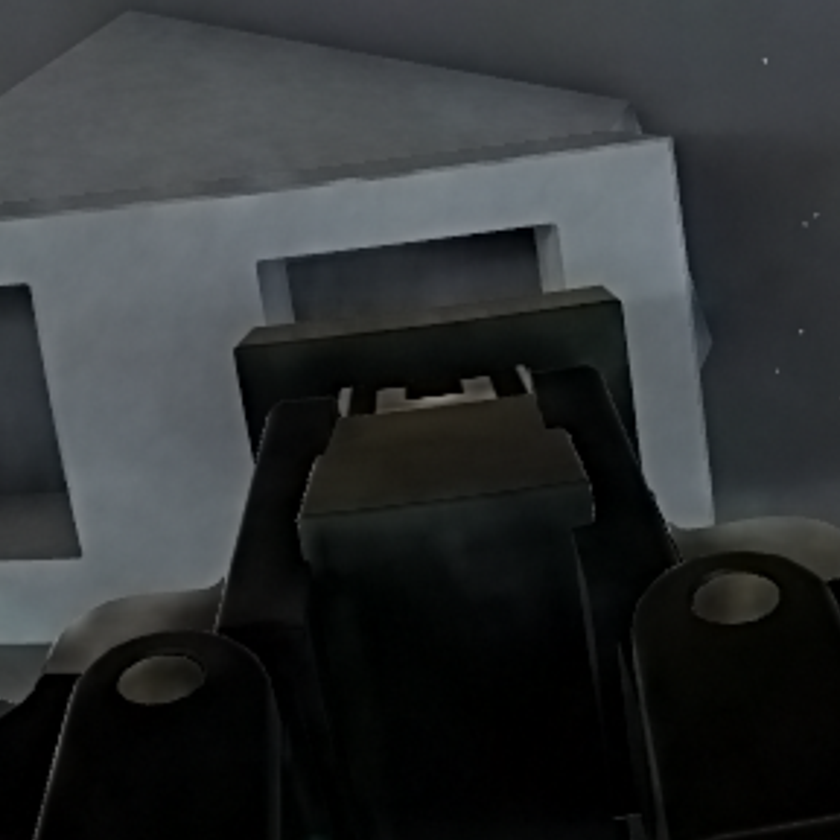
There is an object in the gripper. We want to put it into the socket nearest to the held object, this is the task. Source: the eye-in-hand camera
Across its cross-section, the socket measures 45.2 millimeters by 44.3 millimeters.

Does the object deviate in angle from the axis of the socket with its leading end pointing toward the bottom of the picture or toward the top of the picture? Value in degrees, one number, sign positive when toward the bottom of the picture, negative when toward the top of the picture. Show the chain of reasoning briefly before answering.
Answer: Leading end at (451, 473)
50 mm back along its center line: (470, 649)
If it were straight, that would be at (479, 660)
The difference has a component of 11.6 px toward the top of the picture
At about 10.88 px/mm, that's 11.6 / 10.88 = 1.1 mm
Its back end leans asin(1.1 / 50) = 1° that way, so its leading end points toward the bottom of the picture
Answer: +1
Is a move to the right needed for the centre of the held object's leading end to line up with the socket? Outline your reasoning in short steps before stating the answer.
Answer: Leading end at (451, 473), socket at (427, 388)
Gap along the axis ≈ 35.1 mm
Pushed straight in, it lands at (441, 402)
Its miss has a component of 13.7 px to the right
Scale that way ≈ 6.75 px/mm
Offset = 13.7 / 6.75 = 2.0 mm
Answer: no
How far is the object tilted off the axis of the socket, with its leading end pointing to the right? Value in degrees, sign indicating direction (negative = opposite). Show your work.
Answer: Leading end at (451, 473)
50 mm back along its center line: (470, 649)
If it were straight, that would be at (479, 660)
The difference has a component of 9.2 px to the left
At about 12.76 px/mm, that's 9.2 / 12.76 = 0.7 mm
Its back end leans asin(0.7 / 50) = 1° that way, so its leading end points to the right
Answer: +1
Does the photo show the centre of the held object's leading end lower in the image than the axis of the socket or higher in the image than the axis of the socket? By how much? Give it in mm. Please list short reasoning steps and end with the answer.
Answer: Leading end at (451, 473), socket at (427, 388)
Gap along the axis ≈ 35.1 mm
Pushed straight in, it lands at (441, 402)
Its miss has a component of 14.3 px toward the bottom of the picture
Scale that way ≈ 6.45 px/mm
Offset = 14.3 / 6.45 = 2.2 mm
Answer: lower, 2.2 mm
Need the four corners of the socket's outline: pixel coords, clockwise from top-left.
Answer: (256, 260), (559, 221), (594, 503), (301, 542)
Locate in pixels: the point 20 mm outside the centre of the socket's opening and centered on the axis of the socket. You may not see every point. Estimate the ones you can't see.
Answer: (430, 423)
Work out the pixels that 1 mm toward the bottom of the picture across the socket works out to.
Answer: 6.5
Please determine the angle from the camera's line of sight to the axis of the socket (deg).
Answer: 14 degrees
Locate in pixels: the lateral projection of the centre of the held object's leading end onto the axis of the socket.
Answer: (434, 456)
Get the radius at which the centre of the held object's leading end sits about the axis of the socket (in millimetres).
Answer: 3.0 mm
